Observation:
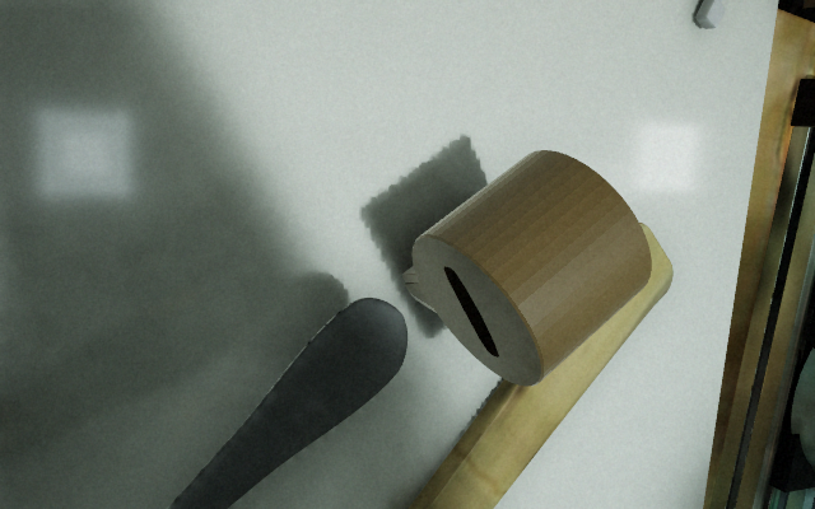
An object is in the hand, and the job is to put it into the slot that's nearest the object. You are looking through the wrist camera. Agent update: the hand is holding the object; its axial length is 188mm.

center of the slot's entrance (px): [472, 313]
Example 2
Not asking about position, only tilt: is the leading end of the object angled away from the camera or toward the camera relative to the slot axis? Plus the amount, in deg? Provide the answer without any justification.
away, 6°
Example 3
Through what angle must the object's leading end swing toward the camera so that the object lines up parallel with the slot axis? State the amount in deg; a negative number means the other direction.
+6
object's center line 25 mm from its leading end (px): [324, 386]
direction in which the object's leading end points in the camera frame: [0.67, -0.60, 0.44]
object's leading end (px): [400, 314]
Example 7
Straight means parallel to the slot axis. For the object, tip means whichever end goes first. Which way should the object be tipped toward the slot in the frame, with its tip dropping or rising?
dropping
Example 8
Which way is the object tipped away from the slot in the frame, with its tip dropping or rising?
rising
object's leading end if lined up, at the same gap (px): [430, 348]
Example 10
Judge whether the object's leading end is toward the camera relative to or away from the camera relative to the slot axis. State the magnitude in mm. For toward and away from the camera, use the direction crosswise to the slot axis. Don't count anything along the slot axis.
away, 1.9 mm
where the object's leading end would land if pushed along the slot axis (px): [443, 281]
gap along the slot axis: 13.6 mm
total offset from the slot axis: 10.6 mm
